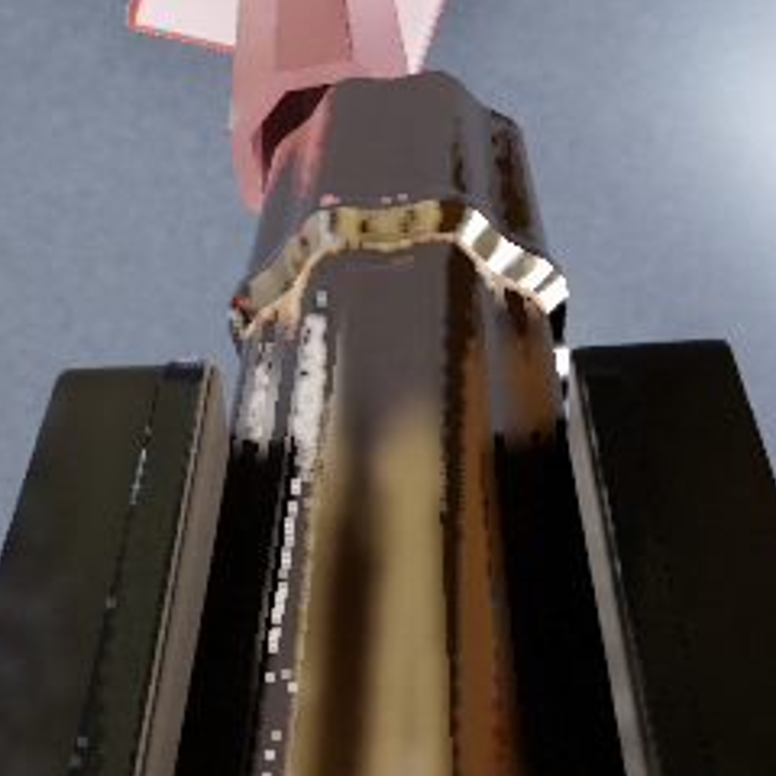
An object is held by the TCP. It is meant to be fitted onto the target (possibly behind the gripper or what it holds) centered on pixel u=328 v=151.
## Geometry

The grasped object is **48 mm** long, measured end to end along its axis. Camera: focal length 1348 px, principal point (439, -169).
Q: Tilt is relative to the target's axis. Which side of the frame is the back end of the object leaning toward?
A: Left
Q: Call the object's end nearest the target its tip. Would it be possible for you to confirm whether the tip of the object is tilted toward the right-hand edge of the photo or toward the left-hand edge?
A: It is tilted toward the right-hand edge.
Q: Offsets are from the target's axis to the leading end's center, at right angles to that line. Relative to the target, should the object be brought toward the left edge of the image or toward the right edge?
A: It should be brought toward the left edge.
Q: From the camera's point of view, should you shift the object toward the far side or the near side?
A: The near side
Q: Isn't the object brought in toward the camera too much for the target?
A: No
